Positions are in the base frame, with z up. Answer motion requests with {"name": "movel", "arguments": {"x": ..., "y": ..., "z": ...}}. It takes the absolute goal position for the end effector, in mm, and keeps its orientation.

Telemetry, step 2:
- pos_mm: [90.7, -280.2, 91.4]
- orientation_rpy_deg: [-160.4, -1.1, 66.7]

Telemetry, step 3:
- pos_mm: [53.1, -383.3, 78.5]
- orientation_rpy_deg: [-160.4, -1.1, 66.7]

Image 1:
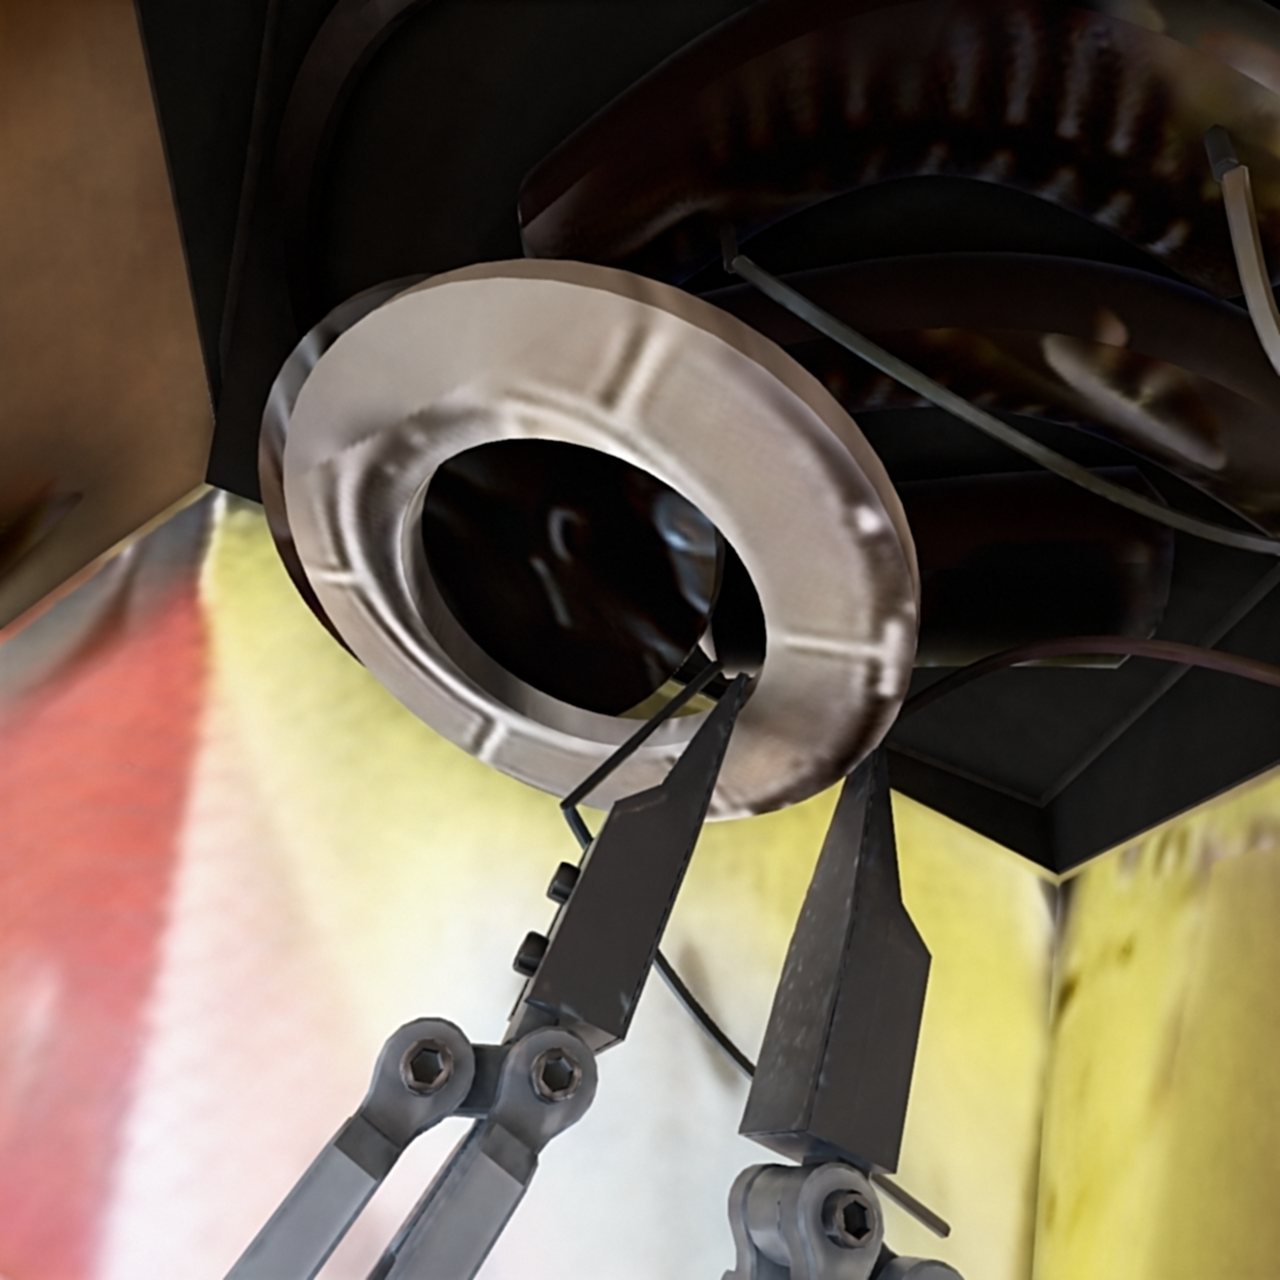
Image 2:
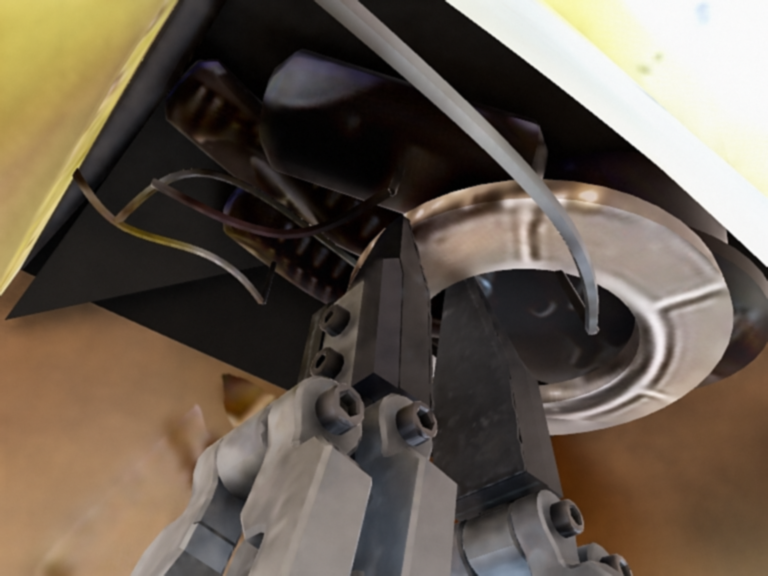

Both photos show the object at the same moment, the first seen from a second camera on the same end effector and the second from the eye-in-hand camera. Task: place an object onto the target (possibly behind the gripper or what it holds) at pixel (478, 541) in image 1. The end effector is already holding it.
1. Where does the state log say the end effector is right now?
[53.1, -383.3, 78.5]
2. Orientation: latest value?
[-160.4, -1.1, 66.7]
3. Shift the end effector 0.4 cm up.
{"name": "movel", "arguments": {"x": 53.1, "y": -383.3, "z": 82.5}}
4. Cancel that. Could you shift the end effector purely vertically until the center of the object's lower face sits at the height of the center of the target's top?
{"name": "movel", "arguments": {"x": 53.1, "y": -383.3, "z": 65.8}}
